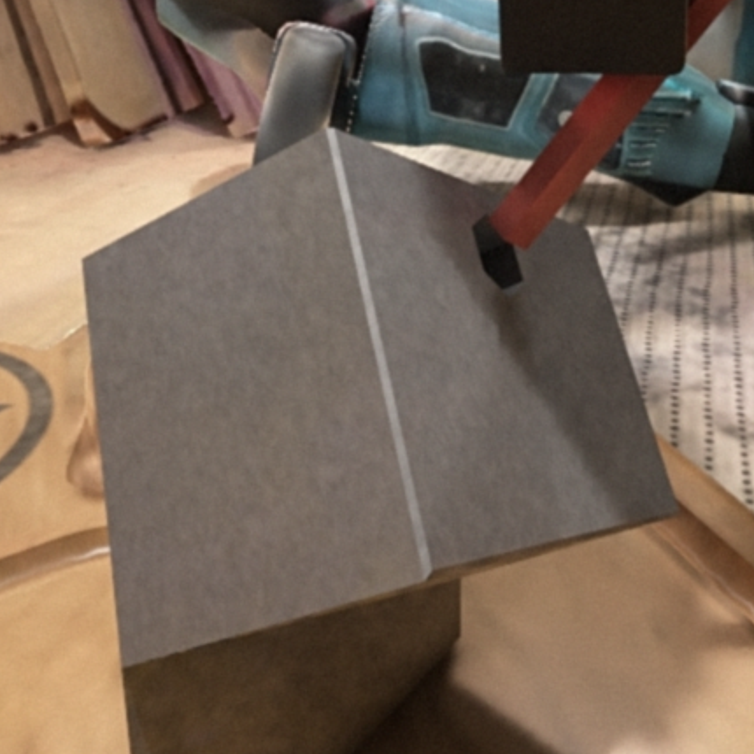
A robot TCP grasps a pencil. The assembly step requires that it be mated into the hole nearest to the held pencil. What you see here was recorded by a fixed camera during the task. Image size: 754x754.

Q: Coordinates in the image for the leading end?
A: (510, 231)

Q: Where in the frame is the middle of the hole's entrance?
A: (498, 254)

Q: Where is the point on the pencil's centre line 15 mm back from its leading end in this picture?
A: (576, 147)

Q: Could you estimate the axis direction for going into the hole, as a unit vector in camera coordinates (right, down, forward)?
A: [-0.82, 0.41, 0.39]

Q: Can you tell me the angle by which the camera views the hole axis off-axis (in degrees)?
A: 66

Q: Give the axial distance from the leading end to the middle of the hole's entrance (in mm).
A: 2

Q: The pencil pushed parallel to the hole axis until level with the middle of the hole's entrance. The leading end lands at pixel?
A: (497, 236)

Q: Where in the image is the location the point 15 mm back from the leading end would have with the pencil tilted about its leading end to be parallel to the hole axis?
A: (607, 188)

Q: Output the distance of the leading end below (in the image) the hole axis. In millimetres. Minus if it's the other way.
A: -2

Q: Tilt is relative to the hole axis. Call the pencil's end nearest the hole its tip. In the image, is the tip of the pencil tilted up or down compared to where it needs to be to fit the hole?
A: down

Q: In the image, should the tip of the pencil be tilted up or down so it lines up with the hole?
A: up

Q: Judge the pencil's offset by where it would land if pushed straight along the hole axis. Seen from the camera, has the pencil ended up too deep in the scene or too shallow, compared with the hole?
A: Too deep
